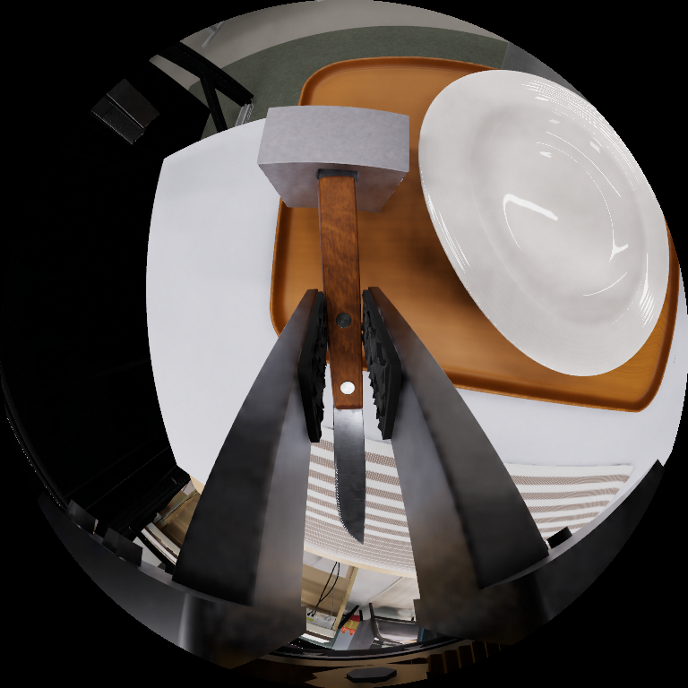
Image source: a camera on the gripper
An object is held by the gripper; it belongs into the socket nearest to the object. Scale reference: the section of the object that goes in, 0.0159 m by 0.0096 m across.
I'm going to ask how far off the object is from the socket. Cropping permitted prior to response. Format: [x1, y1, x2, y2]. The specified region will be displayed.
[240, 110, 400, 270]
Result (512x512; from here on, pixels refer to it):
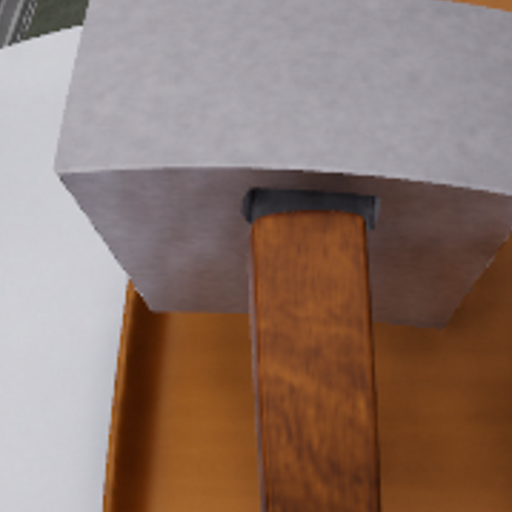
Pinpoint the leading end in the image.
(304, 224)
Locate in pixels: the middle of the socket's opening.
(309, 209)
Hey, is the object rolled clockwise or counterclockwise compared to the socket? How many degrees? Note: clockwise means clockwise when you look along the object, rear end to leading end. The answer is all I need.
counterclockwise, 2°
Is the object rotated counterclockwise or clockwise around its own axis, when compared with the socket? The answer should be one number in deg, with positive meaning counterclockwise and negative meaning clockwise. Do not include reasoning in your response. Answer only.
2
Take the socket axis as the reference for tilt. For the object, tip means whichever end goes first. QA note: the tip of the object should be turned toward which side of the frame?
Right
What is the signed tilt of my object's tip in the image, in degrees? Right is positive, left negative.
-7°
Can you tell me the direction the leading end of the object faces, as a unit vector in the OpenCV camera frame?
[-0.05, -0.98, -0.17]
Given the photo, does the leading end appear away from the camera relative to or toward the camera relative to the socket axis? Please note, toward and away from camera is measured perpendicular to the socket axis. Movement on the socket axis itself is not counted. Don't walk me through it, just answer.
toward
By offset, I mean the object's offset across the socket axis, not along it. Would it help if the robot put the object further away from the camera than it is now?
Yes
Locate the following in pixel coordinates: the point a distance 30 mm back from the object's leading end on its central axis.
(315, 428)
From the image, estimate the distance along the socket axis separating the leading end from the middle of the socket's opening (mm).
3.3 mm
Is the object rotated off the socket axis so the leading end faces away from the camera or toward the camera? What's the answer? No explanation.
away
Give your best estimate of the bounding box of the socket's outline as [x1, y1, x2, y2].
[241, 188, 380, 230]
